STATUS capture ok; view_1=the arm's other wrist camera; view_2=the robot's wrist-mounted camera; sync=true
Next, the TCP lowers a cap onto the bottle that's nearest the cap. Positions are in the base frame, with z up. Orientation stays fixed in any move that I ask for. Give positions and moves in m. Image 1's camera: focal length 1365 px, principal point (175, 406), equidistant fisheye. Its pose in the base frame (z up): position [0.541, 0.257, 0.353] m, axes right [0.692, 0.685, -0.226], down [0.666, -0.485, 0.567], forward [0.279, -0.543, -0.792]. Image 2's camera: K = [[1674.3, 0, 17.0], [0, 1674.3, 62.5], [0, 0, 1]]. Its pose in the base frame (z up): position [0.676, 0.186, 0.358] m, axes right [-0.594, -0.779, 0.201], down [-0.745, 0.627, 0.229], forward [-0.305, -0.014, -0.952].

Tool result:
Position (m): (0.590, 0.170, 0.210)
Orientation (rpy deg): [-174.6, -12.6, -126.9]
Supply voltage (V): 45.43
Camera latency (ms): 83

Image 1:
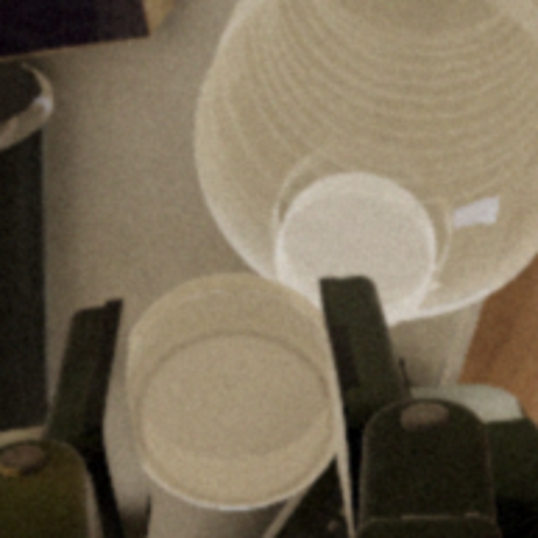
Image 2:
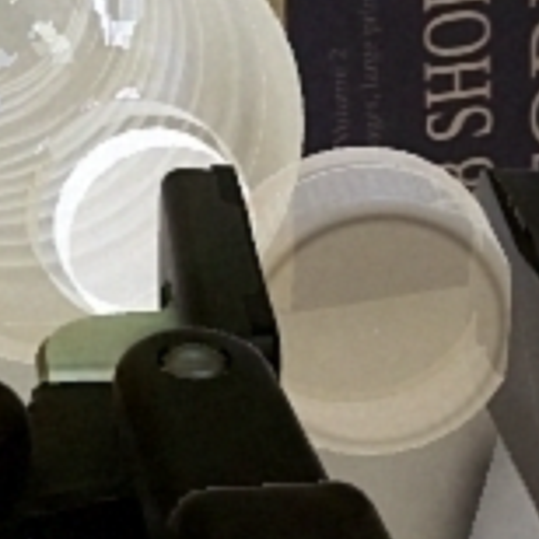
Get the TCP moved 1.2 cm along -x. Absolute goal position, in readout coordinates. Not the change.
(0.578, 0.170, 0.210)
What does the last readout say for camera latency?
83 ms
